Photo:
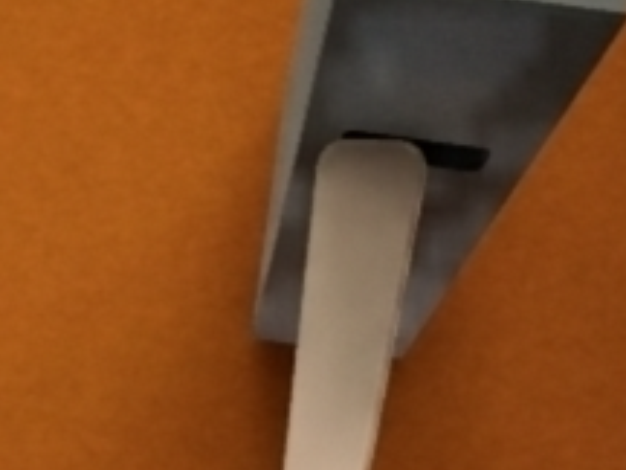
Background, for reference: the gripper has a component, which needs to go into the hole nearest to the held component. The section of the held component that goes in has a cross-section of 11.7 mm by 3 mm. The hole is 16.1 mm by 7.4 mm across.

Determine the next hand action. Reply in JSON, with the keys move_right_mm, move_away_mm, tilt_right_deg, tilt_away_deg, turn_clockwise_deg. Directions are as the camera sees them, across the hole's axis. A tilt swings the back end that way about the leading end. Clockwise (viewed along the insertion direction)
{"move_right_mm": 4.1, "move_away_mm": 2.1, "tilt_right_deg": 1, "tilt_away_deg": 1, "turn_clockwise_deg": 17}
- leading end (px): [375, 142]
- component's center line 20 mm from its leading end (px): [348, 323]
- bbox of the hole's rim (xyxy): [335, 128, 494, 173]
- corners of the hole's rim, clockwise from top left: [343, 128], [494, 149], [479, 173], [335, 153]
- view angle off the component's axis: 68 degrees
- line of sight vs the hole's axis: 69 degrees
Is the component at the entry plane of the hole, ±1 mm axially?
yes
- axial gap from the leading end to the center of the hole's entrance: 0 mm
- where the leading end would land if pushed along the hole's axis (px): [375, 140]
